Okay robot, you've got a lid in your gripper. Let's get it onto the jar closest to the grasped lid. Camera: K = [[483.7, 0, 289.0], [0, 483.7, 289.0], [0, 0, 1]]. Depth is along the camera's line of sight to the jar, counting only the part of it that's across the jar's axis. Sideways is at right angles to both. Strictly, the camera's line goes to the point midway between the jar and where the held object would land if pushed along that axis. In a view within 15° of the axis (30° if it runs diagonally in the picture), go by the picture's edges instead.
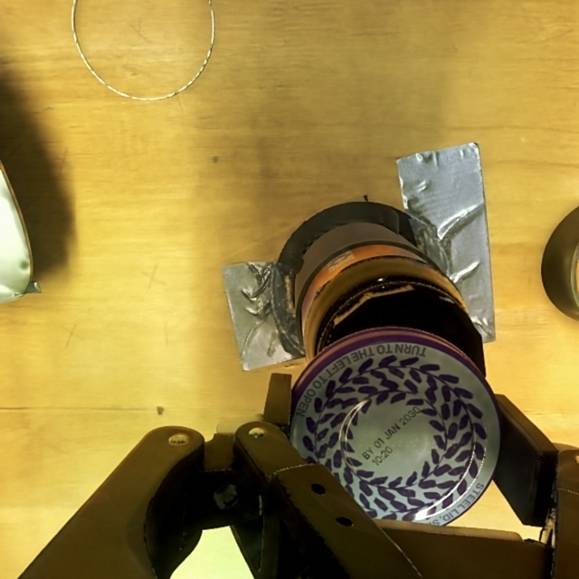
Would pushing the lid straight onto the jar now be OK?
Not yet. Tilt the lid's tail end 3° to the far side, pivoting on its leading end. Move the lid 12 mm right and 4 mm to the near side. Then guide it straight on.
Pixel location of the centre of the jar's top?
(403, 370)
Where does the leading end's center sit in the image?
(388, 428)
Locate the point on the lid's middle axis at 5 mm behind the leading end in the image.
(391, 436)
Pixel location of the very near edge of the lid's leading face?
(347, 335)
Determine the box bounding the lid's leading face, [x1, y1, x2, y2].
[283, 326, 495, 523]
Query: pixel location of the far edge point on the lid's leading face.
(427, 515)
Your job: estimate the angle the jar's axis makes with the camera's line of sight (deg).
26°
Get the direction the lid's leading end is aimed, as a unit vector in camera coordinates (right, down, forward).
[0.03, -0.18, 0.98]
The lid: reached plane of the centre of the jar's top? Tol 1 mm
no
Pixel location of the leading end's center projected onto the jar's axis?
(419, 402)
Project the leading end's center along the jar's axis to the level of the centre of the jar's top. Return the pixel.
(376, 393)
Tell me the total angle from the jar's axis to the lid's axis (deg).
3°
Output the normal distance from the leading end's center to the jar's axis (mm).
13 mm
